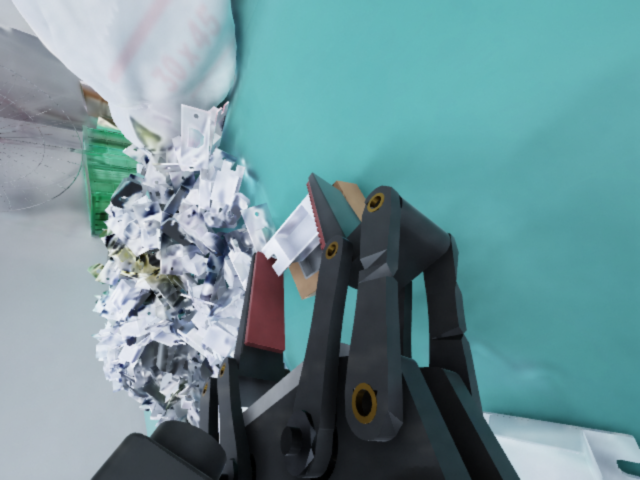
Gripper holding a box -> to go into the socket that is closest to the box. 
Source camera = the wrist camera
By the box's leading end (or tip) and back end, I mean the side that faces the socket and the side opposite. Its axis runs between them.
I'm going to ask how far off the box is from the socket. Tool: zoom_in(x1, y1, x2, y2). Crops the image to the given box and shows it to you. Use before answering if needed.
zoom_in(250, 160, 410, 320)
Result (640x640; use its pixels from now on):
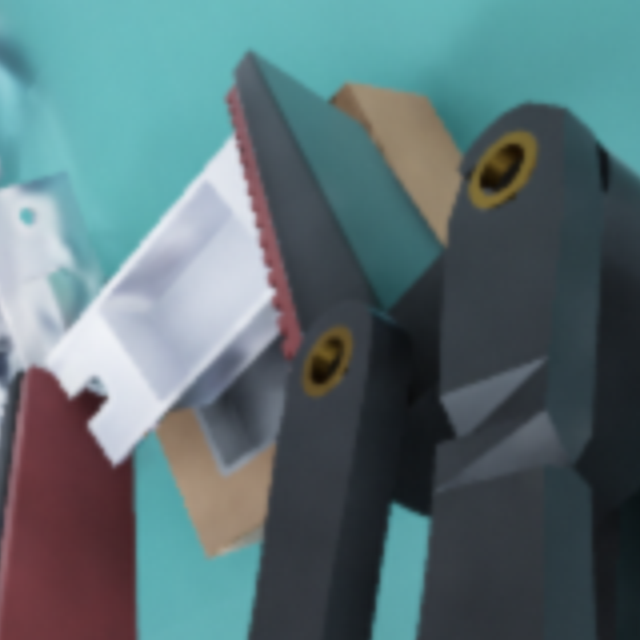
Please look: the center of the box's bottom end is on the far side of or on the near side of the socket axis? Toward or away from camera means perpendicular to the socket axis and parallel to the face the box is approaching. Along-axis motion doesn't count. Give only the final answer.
Near side
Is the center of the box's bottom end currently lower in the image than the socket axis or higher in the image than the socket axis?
Higher
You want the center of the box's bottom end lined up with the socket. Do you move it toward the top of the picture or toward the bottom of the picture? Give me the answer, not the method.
Down
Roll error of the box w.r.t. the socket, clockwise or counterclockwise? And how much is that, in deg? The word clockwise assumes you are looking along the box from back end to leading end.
12° counterclockwise
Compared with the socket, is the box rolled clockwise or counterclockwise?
Counterclockwise
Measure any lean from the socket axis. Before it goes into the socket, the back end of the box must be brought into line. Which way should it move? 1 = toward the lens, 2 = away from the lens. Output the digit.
2
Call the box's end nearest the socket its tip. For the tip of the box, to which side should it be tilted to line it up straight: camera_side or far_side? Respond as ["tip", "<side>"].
["tip", "camera_side"]
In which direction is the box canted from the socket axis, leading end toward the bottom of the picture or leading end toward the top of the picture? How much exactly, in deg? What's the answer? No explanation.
5° down
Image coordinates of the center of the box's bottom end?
(232, 297)
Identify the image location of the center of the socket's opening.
(252, 368)
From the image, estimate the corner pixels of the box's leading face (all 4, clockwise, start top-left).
(254, 187), (331, 280), (210, 406), (144, 313)
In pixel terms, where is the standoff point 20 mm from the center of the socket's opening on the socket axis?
(168, 381)
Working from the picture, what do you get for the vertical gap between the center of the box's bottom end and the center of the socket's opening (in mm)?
6
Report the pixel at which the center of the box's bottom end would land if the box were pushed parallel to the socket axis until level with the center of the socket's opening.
(255, 296)
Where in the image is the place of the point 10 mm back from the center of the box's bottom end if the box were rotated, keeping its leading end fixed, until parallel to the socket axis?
(189, 300)
